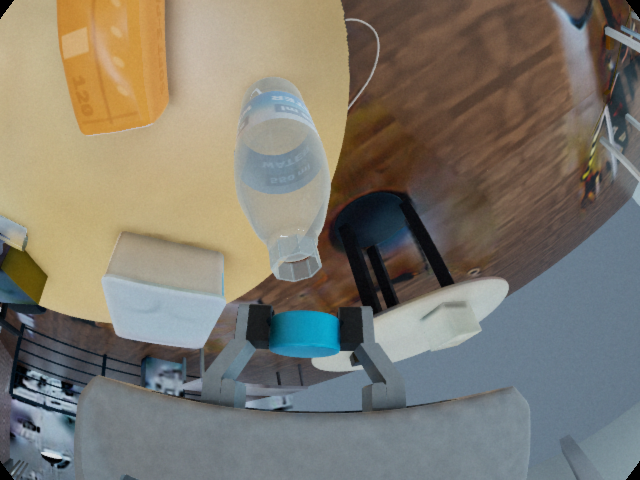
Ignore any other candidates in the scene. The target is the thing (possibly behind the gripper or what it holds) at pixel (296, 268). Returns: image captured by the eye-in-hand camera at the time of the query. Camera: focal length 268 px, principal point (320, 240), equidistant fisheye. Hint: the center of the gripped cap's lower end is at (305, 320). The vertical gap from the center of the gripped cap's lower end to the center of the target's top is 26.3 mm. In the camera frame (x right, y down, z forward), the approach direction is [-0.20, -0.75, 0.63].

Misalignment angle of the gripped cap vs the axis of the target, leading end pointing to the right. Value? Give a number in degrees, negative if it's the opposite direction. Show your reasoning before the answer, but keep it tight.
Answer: Leading end at (305, 320)
10 mm back along its center line: (304, 341)
If it were straight, that would be at (309, 340)
The difference has a component of 4.7 px to the left
At about 2.29 px/mm, that's 4.7 / 2.29 = 2.1 mm
Its tail end leans asin(2.1 / 10) = 12° that way, so its leading end points to the right
So: 12
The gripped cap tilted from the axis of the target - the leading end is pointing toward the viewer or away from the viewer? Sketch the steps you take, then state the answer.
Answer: If it were straight, the gripped cap would be seen about 67° from end-on
It's seen about 73° from end-on
Its tail end leans 73 - 67 = 6° away from the viewer, so its leading end points toward the viewer
So: toward
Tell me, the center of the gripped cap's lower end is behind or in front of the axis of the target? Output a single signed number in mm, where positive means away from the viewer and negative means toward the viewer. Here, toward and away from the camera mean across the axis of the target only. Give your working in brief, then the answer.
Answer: Leading end at (305, 320), target at (296, 268)
Gap along the axis ≈ 26.3 mm
Pushed straight on, it lands at (296, 272)
Its miss has a component of 4.5 px away from the viewer
Scale that way ≈ 1.11 px/mm
Offset = 4.5 / 1.11 = 4.1 mm
So: 4.1
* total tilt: 13 deg
